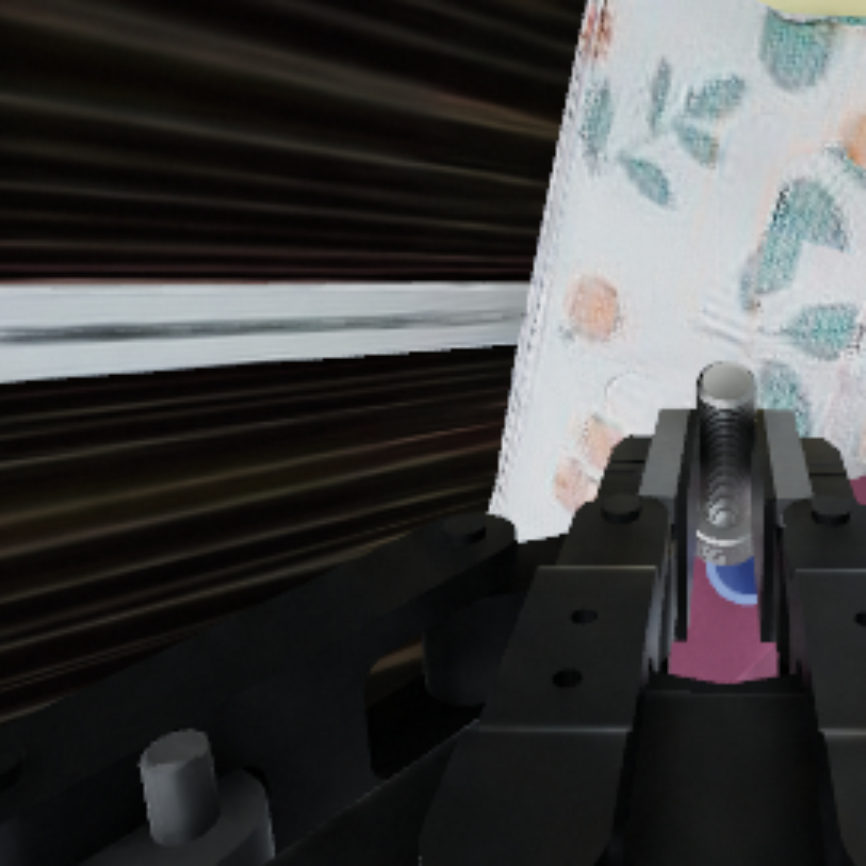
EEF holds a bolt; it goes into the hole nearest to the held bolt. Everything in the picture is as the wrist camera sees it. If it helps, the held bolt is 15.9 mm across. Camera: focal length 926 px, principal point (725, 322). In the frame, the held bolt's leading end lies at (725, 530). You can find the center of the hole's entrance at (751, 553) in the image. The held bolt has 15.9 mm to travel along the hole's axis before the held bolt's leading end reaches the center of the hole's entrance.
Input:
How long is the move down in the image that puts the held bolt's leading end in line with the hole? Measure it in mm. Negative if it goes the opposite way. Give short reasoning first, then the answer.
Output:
Leading end at (725, 530), hole at (751, 553)
Gap along the axis ≈ 15.9 mm
Pushed straight in, it lands at (754, 552)
Its miss has a component of 0.0 px up in the image
Scale that way ≈ 4.65 px/mm
Offset = 0.0 / 4.65 = 0.0 mm
Final answer: 0.0
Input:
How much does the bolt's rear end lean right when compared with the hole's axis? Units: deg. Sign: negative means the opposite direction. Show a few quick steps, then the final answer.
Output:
Leading end at (725, 530)
30 mm back along its center line: (725, 448)
If it were straight, that would be at (657, 479)
The difference has a component of 61.6 px right
At about 5.31 px/mm, that's 61.6 / 5.31 = 11.6 mm
Its rear end leans asin(11.6 / 30) = 23° that way, so its leading end points left
Final answer: 23
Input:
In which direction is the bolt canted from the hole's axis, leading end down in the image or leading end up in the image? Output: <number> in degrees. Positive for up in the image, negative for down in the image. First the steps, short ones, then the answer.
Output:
Leading end at (725, 530)
30 mm back along its center line: (725, 448)
If it were straight, that would be at (657, 479)
The difference has a component of 27.3 px up in the image
At about 5.4 px/mm, that's 27.3 / 5.4 = 5.1 mm
Its rear end leans asin(5.1 / 30) = 10° that way, so its leading end points down in the image
Final answer: -10
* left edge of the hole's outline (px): (713, 557)
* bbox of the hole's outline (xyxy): [713, 513, 790, 594]
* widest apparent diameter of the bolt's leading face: 81 px
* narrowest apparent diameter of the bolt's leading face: 73 px
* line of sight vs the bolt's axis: 28°
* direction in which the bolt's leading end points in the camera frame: [0.00, 0.65, 0.76]
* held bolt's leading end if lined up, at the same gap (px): (722, 531)
